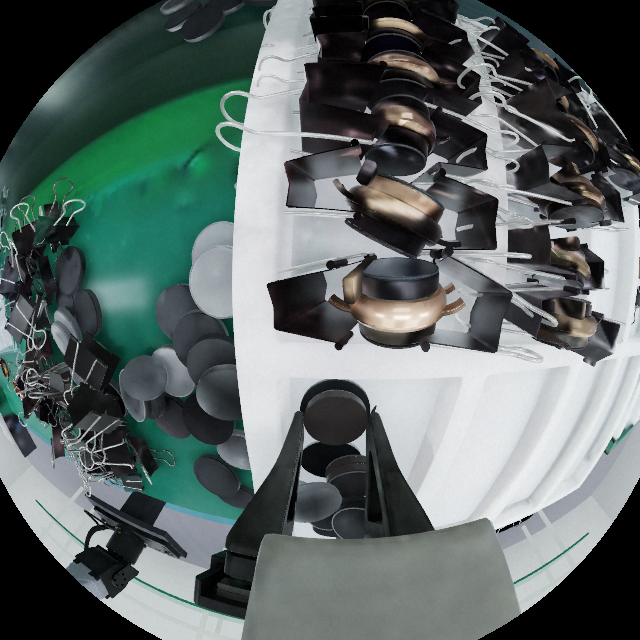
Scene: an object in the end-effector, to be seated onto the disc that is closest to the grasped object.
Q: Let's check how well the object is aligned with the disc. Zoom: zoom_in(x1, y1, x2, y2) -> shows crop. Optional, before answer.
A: zoom_in(280, 360, 410, 490)
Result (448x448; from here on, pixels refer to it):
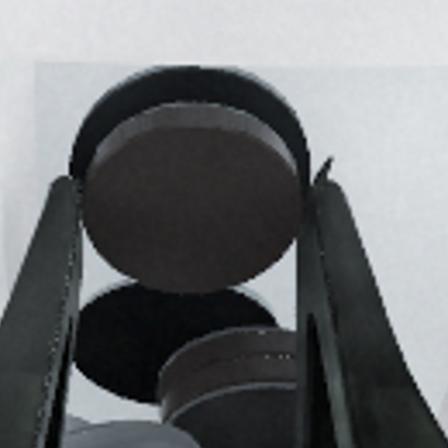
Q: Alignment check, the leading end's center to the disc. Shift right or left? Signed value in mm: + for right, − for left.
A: 0
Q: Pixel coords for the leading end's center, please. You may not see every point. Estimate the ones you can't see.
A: (192, 190)
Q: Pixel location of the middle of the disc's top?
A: (191, 180)
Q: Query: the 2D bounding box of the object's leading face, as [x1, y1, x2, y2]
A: [88, 101, 296, 266]
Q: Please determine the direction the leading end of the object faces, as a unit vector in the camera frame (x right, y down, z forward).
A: [0.05, -0.25, 0.97]
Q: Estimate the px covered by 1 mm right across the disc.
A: 6.1
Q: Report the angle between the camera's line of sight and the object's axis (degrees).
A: 36°
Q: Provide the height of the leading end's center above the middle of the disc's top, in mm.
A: 3 mm
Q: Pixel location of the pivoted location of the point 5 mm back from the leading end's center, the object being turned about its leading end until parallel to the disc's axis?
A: (192, 208)
